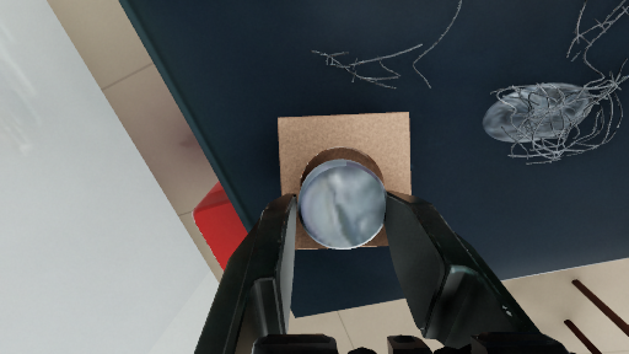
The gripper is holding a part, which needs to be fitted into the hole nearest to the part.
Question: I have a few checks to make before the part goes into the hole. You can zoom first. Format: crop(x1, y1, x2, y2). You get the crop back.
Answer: crop(230, 110, 420, 300)
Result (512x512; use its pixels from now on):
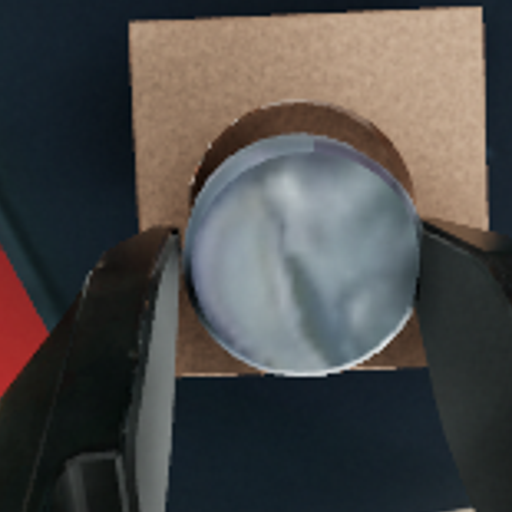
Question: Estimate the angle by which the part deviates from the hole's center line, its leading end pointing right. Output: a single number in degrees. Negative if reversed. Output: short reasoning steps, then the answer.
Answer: Leading end at (296, 241)
10 mm back along its center line: (303, 258)
If it were straight, that would be at (303, 251)
The difference has a component of 0.1 px left
At about 6.55 px/mm, that's 0.1 / 6.55 = 0.0 mm
Its back end leans asin(0.0 / 10) = 0° that way
Answer: 0
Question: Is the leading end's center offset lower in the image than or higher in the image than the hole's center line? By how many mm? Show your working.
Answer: Leading end at (296, 241), hole at (301, 214)
Gap along the axis ≈ 4.9 mm
Pushed straight in, it lands at (293, 237)
Its miss has a component of 23.1 px down in the image
Scale that way ≈ 5.69 px/mm
Offset = 23.1 / 5.69 = 4.1 mm
Answer: Lower, 4.1 mm
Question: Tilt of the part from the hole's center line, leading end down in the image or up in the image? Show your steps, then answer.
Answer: Leading end at (296, 241)
10 mm back along its center line: (303, 258)
If it were straight, that would be at (303, 251)
The difference has a component of 7.6 px down in the image
At about 6.51 px/mm, that's 7.6 / 6.51 = 1.2 mm
Its back end leans asin(1.2 / 10) = 7° that way, so its leading end points up in the image
Answer: Up
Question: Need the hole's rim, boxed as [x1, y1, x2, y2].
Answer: [187, 100, 416, 327]
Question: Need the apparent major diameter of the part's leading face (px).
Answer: 219 px
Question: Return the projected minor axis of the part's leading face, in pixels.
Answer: 210 px
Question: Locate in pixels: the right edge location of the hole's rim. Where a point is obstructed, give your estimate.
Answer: (417, 214)
